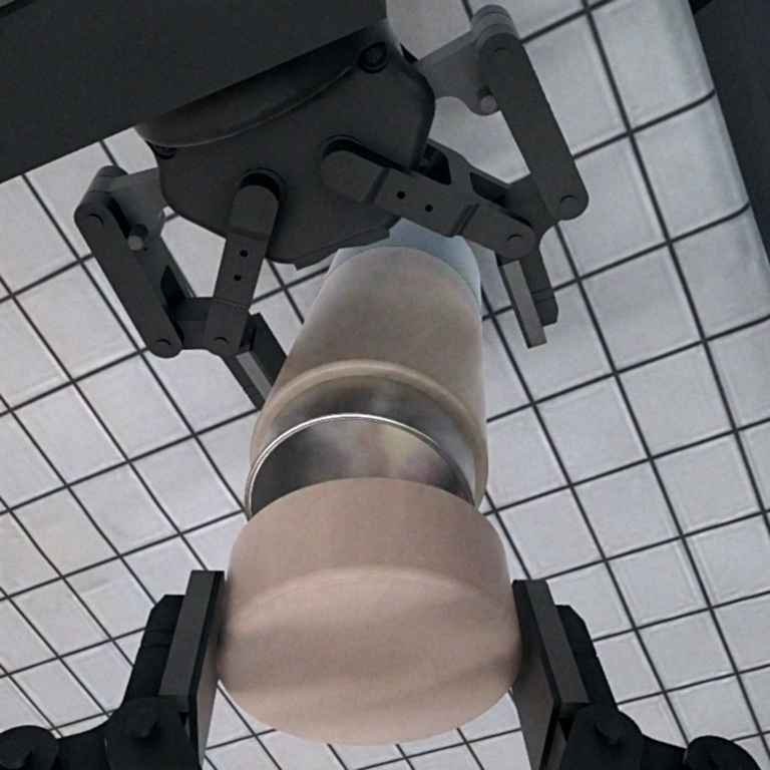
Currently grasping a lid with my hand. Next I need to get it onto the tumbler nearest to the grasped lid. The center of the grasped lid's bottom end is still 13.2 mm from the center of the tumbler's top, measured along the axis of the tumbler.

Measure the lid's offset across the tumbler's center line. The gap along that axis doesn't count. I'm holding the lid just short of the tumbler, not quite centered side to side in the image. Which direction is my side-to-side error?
Rightward.
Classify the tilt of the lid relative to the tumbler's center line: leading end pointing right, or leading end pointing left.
Left
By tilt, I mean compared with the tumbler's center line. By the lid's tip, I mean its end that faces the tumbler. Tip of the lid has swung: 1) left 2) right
1
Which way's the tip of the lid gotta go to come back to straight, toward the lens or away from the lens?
Away
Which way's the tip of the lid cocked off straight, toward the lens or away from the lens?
Toward
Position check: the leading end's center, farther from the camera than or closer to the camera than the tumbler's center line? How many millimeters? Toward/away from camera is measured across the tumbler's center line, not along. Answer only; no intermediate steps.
Farther, 5.6 mm
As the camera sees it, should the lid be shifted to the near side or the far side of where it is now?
the near side
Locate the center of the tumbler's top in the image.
[358, 515]
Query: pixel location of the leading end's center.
[368, 572]
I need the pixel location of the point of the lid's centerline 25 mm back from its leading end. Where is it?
[370, 670]
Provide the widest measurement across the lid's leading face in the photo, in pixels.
277 px
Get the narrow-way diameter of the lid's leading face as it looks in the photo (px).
175 px
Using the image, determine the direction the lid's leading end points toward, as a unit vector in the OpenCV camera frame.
[-0.03, -0.63, 0.78]
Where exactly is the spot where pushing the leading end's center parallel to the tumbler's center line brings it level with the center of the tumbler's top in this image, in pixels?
[374, 537]
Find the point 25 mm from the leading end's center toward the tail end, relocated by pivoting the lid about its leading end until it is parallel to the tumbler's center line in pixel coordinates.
[354, 652]
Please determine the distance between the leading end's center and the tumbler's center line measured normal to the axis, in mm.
7.4 mm
